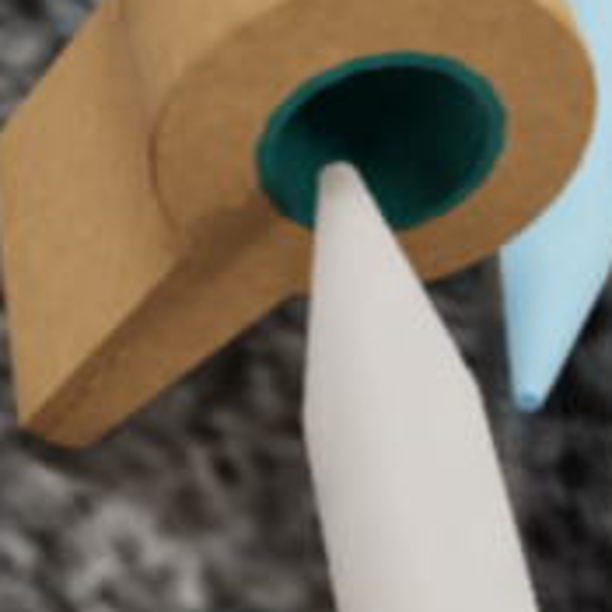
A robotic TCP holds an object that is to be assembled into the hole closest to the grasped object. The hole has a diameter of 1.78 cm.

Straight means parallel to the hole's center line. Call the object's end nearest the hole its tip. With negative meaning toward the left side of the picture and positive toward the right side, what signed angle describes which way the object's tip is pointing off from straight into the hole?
+2°
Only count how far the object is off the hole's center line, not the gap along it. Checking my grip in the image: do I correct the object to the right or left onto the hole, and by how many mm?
Right, 4 mm
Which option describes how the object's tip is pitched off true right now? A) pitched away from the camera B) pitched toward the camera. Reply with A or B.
B
